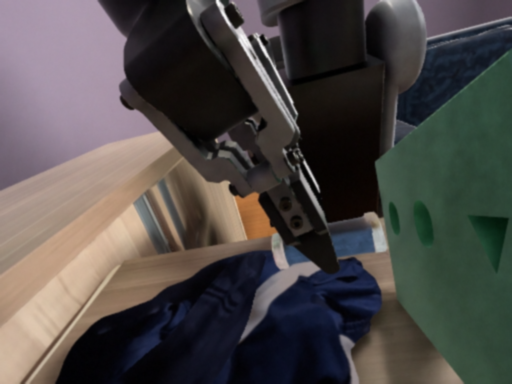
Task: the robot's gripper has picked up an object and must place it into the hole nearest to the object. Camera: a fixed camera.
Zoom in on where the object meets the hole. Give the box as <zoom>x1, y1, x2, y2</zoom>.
<zoom>230, 100, 510, 380</zoom>
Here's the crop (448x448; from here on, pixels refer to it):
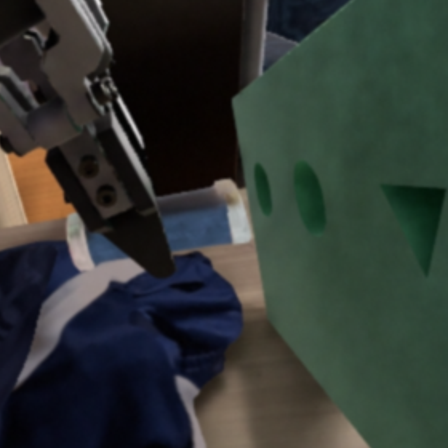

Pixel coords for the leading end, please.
[241, 209]

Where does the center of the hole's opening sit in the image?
[308, 197]

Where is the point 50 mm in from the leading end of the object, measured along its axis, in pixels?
[92, 238]

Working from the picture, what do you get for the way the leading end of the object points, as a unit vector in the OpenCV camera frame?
[0.93, -0.25, -0.29]

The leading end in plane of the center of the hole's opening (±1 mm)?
no

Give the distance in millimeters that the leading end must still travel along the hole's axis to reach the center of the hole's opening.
19.2 mm

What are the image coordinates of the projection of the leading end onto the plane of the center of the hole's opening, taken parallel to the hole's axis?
[307, 203]

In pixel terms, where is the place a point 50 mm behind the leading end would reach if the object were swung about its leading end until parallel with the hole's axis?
[88, 223]

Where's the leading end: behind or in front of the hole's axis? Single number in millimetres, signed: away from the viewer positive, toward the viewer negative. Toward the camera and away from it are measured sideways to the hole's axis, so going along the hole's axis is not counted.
+1.9

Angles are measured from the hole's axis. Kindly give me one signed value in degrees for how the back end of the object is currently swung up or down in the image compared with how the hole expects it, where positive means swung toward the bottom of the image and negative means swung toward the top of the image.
+6°

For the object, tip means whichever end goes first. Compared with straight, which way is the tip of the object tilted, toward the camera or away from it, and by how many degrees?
Toward the camera, 4°

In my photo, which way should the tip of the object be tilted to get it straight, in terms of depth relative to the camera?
Away from the camera
